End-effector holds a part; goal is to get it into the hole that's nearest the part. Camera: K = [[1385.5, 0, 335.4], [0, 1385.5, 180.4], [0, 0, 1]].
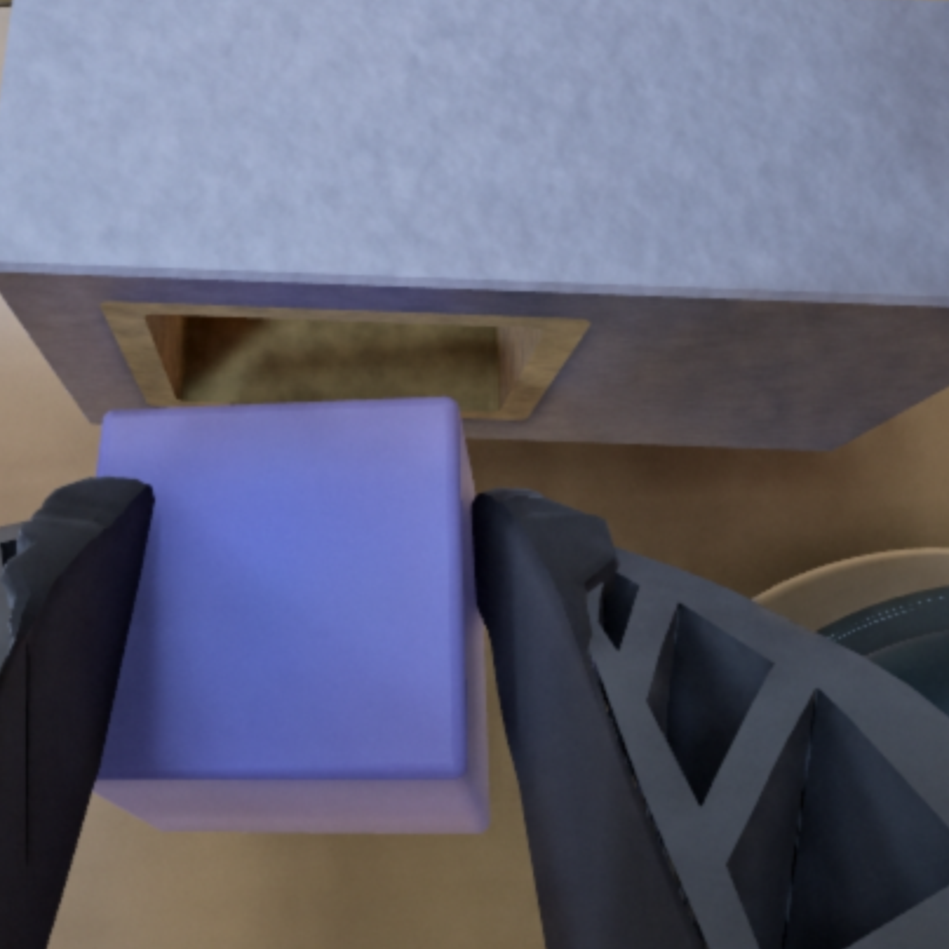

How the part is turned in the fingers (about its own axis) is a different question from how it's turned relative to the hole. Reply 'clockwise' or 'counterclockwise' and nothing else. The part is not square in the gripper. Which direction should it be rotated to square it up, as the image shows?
clockwise
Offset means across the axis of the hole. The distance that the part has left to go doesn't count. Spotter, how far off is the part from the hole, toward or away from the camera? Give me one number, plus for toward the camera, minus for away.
-5.5 mm
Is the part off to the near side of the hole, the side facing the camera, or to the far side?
far
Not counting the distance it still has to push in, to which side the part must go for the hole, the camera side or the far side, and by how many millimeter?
To the camera side, 5.5 mm.
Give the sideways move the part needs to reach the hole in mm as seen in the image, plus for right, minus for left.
+2.9 mm
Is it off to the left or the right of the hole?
left
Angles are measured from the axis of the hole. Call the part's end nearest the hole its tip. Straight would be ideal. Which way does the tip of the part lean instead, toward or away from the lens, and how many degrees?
Away from the lens, 11°
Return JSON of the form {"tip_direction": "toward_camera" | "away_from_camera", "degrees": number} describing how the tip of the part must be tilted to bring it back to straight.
{"tip_direction": "toward_camera", "degrees": 11}
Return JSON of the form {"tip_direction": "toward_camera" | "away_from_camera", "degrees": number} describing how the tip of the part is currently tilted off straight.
{"tip_direction": "away_from_camera", "degrees": 11}
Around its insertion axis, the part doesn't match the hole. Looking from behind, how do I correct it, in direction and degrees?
Clockwise by 10°
